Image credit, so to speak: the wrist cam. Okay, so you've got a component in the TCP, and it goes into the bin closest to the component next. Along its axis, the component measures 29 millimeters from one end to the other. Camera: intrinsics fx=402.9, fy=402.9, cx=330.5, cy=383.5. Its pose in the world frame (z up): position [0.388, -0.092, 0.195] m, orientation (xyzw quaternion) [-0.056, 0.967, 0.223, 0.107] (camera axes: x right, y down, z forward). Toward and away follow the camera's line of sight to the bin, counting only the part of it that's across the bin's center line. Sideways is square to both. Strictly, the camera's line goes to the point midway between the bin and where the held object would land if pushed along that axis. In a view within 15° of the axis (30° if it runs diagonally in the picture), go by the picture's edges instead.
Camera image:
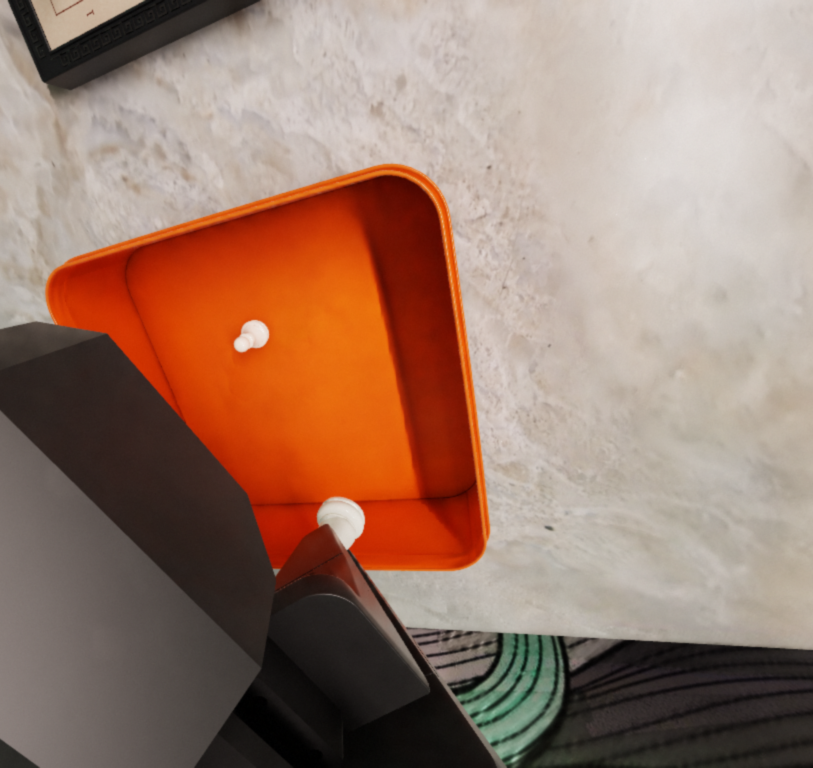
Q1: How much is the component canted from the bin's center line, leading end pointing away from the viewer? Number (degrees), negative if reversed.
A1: -5
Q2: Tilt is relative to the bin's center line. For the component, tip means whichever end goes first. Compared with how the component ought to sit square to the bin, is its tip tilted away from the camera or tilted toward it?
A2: Toward it
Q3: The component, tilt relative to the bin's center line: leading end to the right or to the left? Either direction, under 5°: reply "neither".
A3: neither
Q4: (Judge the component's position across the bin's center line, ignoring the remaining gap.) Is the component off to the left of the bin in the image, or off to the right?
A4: It's off to the right.
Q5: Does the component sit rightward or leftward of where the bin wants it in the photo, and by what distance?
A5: Rightward, 44.8 mm
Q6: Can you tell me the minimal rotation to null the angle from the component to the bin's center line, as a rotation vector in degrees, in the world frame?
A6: [4, -4, 0]
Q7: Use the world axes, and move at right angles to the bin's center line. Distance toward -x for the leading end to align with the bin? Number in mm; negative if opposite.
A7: -44.2
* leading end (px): [343, 513]
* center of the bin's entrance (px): [266, 427]
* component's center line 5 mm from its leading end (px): [339, 522]
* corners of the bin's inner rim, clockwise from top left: [31, 276], [433, 157], [489, 571], [180, 566]
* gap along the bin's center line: 32.9 mm
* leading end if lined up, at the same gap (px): [234, 470]
